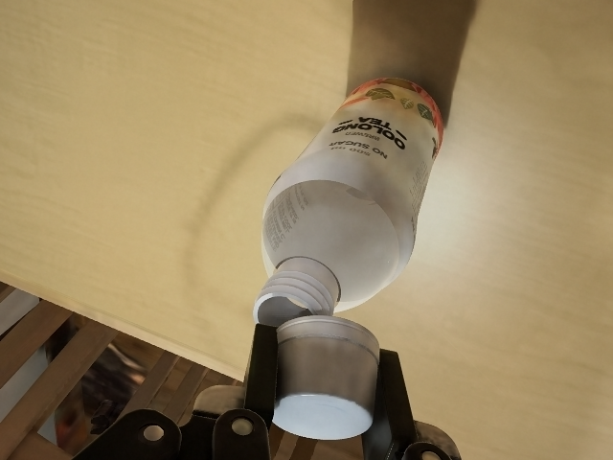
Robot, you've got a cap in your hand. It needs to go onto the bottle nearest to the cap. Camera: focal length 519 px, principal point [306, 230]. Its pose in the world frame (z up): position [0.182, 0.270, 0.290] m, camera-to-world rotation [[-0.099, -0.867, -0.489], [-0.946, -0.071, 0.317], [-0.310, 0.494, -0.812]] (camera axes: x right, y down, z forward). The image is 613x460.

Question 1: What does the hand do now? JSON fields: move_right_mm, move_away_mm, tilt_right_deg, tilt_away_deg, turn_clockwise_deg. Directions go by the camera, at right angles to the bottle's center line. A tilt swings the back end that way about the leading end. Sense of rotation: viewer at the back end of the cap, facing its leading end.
{"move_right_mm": -14.2, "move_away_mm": 11.5, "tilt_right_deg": -16, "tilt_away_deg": -11, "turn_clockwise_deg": 0}
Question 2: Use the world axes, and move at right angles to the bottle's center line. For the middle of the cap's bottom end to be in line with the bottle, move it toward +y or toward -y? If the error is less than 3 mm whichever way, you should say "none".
+y
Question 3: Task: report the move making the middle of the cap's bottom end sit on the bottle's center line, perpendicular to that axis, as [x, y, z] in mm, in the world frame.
[-4.4, 17.7, 0.0]
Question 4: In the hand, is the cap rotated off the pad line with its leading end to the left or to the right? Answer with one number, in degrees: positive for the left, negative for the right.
0
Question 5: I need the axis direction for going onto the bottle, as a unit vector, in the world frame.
[0.00, 0.00, -1.00]
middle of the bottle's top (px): [287, 322]
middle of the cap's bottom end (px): [325, 345]
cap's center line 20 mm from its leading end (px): [320, 408]
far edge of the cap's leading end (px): [309, 369]
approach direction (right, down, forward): [0.31, -0.49, 0.81]
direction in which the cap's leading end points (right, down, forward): [0.10, -0.72, 0.68]
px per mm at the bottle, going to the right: 2.9
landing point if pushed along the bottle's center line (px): [336, 318]
